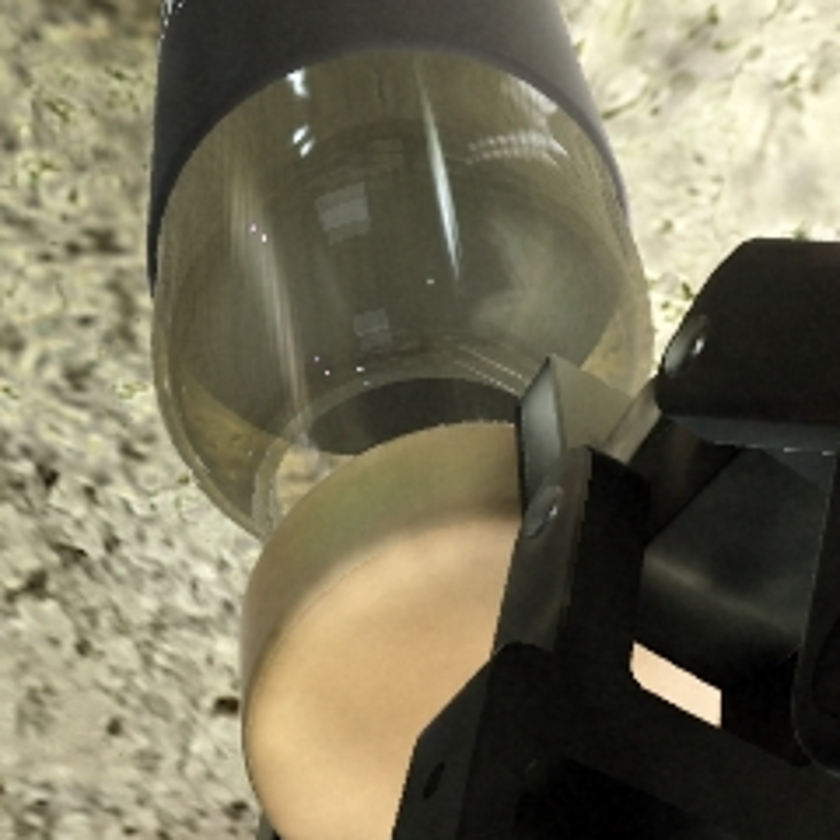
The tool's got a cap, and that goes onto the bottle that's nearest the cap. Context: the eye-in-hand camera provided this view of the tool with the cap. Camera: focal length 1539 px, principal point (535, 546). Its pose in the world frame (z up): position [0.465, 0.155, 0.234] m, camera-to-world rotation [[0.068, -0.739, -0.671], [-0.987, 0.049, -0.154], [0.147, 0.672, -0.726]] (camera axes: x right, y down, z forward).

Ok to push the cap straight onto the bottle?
No. Swing the cap's rear end 3.5 degrees left and 11.5 degrees farther from the camera, pivoting on its leading end. Shift the cap 2.5 mm left and 1.0 mm closer to the camera. Then push it straight on.
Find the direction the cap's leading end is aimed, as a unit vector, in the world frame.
[-0.21, 0.03, -0.98]
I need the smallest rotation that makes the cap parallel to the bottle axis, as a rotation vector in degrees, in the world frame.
[-2, -12, 0]
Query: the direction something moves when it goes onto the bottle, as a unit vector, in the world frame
[0.00, 0.00, -1.00]
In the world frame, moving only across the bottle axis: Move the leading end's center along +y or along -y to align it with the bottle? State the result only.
+y
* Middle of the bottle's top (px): (426, 504)
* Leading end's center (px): (466, 619)
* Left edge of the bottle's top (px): (253, 530)
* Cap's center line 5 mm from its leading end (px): (472, 644)
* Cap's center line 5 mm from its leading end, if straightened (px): (471, 652)
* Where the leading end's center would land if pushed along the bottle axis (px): (447, 506)
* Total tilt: 12.0 degrees
